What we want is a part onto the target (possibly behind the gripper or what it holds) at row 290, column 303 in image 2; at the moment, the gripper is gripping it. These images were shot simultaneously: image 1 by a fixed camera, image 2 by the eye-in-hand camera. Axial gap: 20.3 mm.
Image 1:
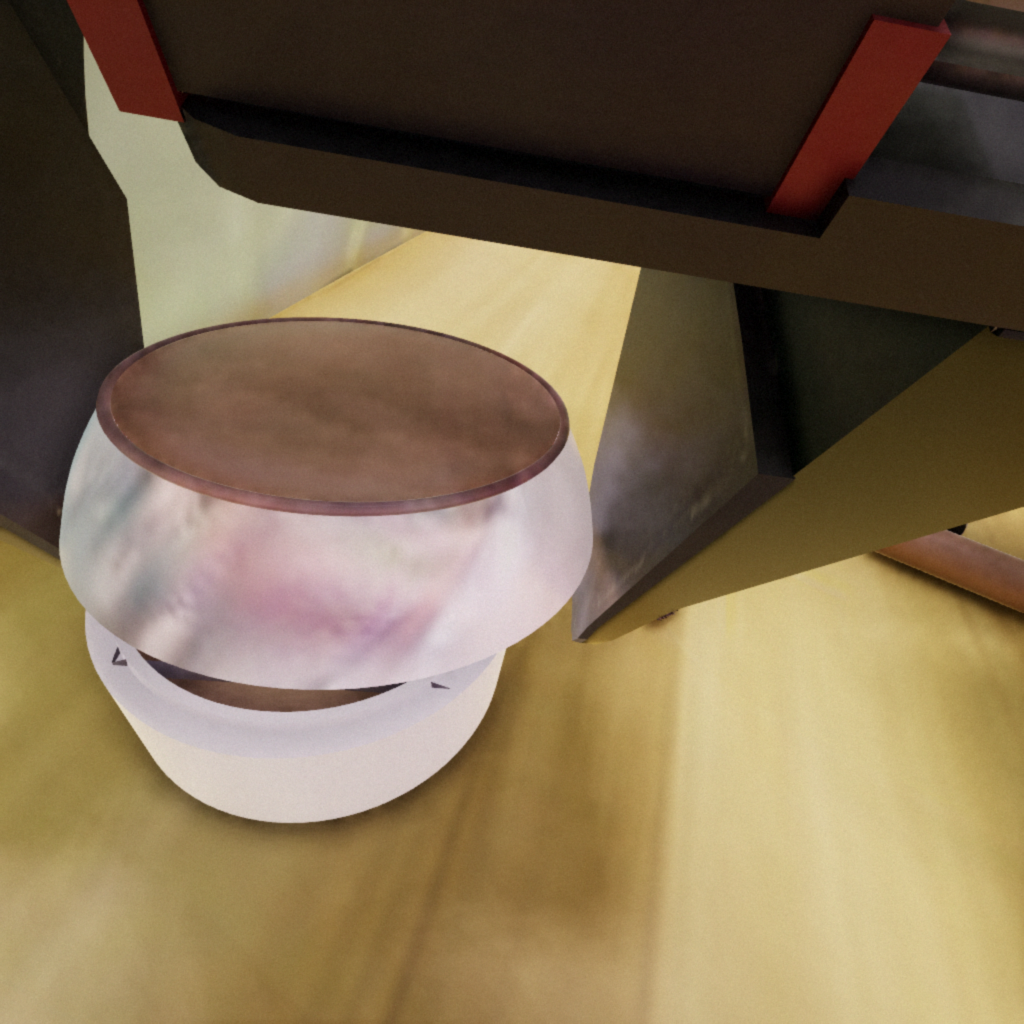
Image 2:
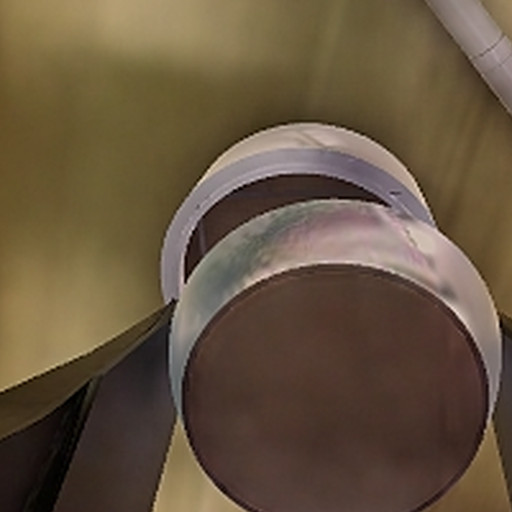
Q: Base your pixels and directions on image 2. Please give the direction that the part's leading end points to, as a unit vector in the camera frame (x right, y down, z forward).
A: [0.00, -0.23, 0.97]

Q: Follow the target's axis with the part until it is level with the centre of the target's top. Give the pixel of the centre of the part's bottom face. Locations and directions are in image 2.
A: [335, 308]

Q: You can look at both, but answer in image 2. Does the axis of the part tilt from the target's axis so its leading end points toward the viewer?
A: no

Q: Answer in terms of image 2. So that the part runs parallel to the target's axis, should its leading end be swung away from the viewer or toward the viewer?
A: toward

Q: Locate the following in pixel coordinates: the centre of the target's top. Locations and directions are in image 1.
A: [322, 552]

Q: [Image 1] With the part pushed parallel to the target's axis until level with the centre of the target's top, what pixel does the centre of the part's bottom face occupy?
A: [361, 578]

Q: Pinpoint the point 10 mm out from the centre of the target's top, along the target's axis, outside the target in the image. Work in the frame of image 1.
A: [318, 512]

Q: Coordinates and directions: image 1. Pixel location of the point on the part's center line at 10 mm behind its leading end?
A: [357, 435]

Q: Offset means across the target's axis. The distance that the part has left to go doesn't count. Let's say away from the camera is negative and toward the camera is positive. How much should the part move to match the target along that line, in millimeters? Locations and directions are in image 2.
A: +4.8 mm

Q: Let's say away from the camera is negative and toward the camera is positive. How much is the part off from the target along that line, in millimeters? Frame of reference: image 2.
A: -4.8 mm

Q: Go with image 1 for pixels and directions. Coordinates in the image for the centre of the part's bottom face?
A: [357, 492]

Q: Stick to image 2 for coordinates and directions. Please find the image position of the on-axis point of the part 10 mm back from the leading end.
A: [334, 385]

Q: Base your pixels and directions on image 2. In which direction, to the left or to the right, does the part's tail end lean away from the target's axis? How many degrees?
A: 0°

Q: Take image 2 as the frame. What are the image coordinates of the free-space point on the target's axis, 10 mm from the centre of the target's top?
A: [300, 312]

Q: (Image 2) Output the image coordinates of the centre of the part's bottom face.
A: [334, 359]
